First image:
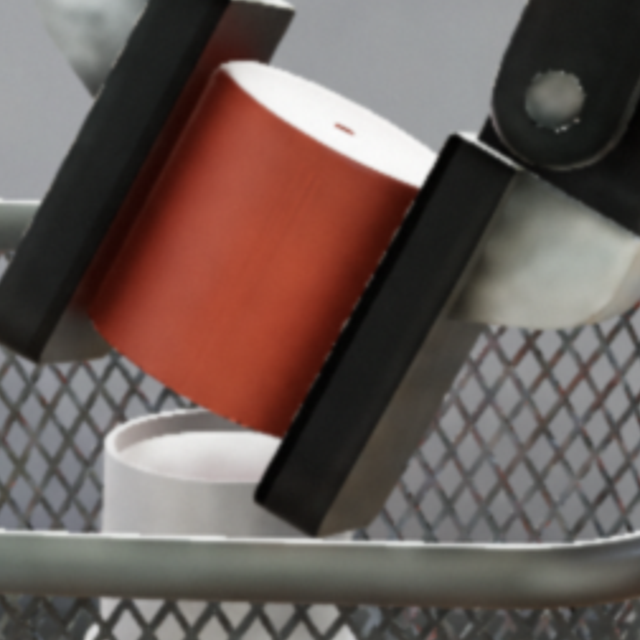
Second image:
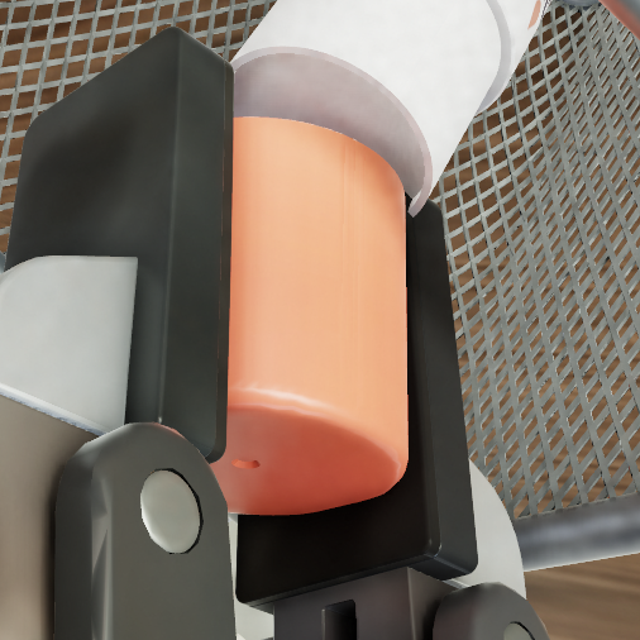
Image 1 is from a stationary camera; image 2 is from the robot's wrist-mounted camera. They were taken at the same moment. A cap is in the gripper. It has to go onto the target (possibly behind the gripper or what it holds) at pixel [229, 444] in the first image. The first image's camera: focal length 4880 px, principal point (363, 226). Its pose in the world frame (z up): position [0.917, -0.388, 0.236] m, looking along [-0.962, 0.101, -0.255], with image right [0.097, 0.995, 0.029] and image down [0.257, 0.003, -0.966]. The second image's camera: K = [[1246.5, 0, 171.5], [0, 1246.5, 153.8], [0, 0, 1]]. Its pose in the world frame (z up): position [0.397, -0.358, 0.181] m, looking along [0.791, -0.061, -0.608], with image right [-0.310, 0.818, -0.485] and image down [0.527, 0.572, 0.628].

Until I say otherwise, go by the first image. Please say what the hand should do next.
Tilt the cap's tail end 26.0 deg left, pivoting on its leading end. Shift the cap 1.5 mm right and 2.4 mm farther from the camera. Then guide it straight on.
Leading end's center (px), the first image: (215, 372)
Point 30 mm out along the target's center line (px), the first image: (236, 129)
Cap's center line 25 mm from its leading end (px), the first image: (341, 136)
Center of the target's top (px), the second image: (318, 145)
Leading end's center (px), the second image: (260, 198)
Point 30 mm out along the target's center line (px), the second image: (165, 375)
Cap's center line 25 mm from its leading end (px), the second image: (246, 454)
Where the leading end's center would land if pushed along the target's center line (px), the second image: (294, 147)
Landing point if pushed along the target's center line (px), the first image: (213, 452)

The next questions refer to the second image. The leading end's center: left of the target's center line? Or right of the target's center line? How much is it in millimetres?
Left, 1.7 mm

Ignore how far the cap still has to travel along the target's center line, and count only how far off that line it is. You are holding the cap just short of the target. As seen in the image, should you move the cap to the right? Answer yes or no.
Yes
